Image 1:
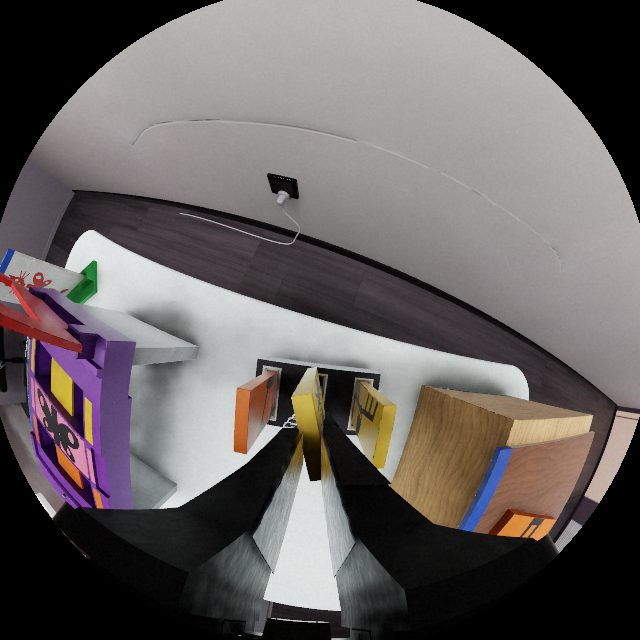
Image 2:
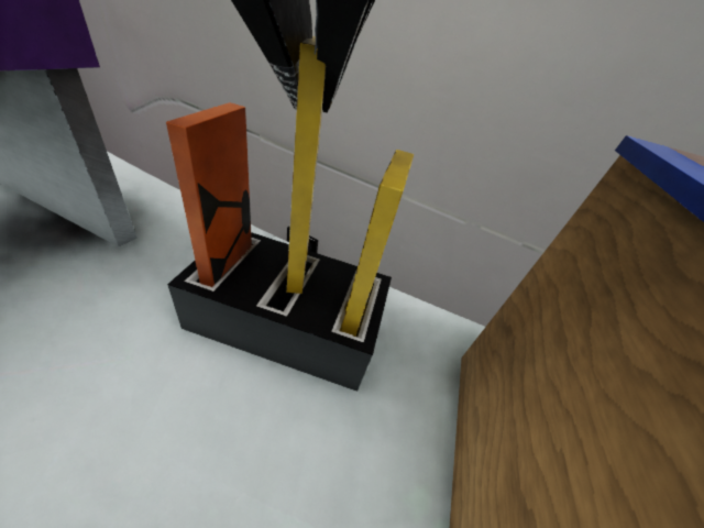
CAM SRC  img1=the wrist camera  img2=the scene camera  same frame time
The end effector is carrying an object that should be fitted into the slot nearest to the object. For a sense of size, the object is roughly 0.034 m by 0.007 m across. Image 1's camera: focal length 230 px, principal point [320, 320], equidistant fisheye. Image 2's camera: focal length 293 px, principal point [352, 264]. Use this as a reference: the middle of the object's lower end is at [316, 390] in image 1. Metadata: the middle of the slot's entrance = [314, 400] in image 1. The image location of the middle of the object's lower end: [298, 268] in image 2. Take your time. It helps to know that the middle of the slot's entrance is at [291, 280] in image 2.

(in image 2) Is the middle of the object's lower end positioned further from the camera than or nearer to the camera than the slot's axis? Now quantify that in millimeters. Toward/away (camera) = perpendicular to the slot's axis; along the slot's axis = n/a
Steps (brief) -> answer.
Image 2: leading end at [298, 268], slot at [291, 280]
Image 1: leading end at [316, 390], slot at [314, 400]
Let g be the gap along the axis, d the offset away from image 2's camera, and s the offset to the right in image 2
s ≈ 2.7 mm
In image 2 it looks 5.7 mm out along the axis: 0.71 g + 0.7 d - 0.01 s = 5.7
In image 1 it looks -7.7 mm out along the axis: 0.25 g - 0.92 d - 0.29 s = -7.7
Solving: g = 0.5 mm, d = 7.7 mm
=> further, 7.7 mm
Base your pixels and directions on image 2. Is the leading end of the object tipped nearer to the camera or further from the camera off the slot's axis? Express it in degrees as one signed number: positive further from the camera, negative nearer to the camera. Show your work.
If it were straight, the object would be seen about 48° from end-on
It's seen about 48° from end-on
Its tail end leans 48 - 48 = 0°
=> 0
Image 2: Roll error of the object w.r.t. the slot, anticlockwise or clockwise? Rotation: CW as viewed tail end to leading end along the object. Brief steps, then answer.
Across its leading end, its midline runs from [290, 268] to [305, 269]
Matched to the slot, that would run from [291, 266] to [304, 271]
So it's rolled about 17° anticlockwise
=> anticlockwise
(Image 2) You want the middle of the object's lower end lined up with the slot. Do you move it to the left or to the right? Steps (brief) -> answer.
Leading end at [298, 268], slot at [291, 280]
Gap along the axis ≈ 0.6 mm
Pushed straight in, it lands at [298, 269]
Its miss has a component of 5.6 px to the right
Scale that way ≈ 2.08 px/mm
Offset = 5.6 / 2.08 = 2.7 mm
=> left
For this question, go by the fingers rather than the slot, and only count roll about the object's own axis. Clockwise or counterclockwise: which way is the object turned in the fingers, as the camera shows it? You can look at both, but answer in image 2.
counterclockwise
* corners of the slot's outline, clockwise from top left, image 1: [310, 374], [325, 376], [318, 424], [305, 423]
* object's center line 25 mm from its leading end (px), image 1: [315, 398]
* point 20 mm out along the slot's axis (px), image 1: [314, 408]
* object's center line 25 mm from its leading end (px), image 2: [301, 227]
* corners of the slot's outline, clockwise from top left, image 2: [296, 254], [315, 260], [285, 311], [262, 304]
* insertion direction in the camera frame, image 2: [-0.18, 0.75, 0.64]
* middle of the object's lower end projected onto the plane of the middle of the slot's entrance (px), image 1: [316, 390]
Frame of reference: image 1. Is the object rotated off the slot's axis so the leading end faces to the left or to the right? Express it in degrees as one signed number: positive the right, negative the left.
0
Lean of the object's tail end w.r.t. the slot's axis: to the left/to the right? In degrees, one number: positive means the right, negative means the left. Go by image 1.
0
